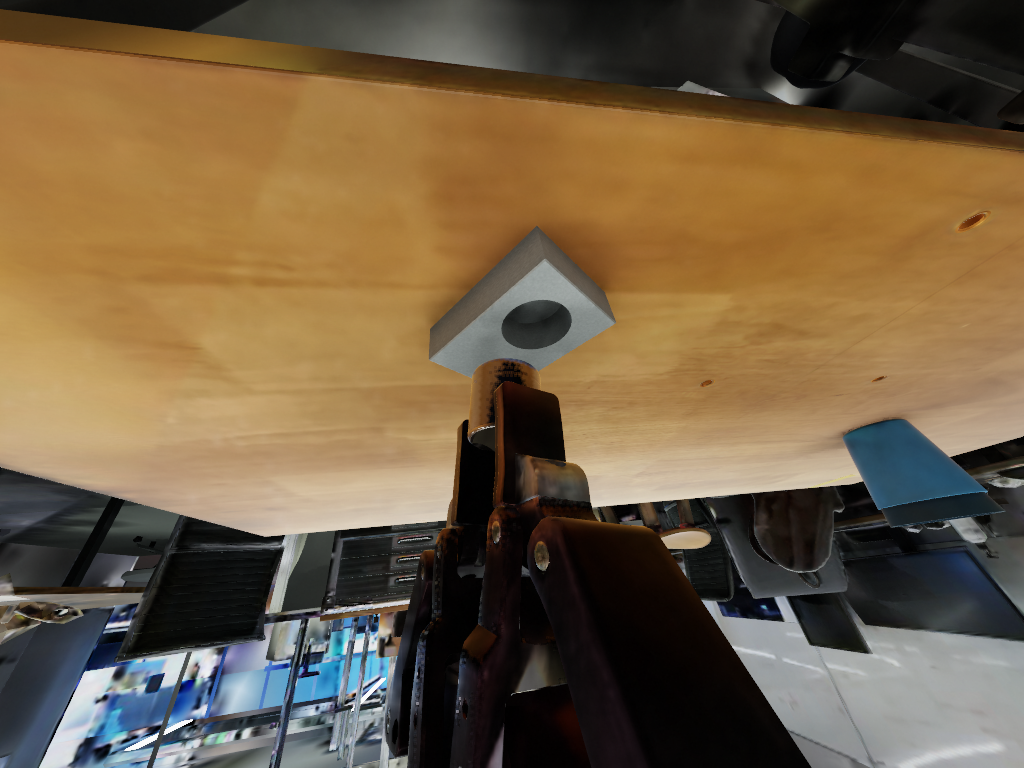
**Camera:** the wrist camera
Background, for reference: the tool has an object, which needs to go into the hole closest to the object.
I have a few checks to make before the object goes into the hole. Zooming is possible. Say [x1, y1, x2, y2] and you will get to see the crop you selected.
[420, 220, 630, 430]
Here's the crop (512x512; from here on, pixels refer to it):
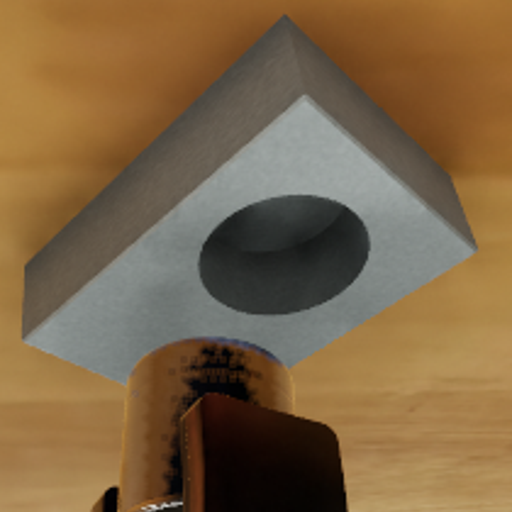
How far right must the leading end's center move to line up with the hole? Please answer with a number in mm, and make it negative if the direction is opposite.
15.4
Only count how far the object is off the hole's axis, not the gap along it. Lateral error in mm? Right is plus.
-15.4 mm
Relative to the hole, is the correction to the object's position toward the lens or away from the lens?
Toward the lens
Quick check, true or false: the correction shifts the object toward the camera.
True
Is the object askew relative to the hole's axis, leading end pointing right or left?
right
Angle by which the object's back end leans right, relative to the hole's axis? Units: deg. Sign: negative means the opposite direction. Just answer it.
-6
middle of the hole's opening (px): (284, 260)
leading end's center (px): (210, 379)
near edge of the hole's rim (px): (278, 196)
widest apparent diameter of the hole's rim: 173 px
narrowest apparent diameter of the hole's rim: 117 px
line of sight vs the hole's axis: 48°
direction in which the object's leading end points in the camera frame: [0.00, -0.85, 0.53]
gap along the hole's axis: 20.2 mm
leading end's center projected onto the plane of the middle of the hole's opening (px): (199, 286)
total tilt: 6°
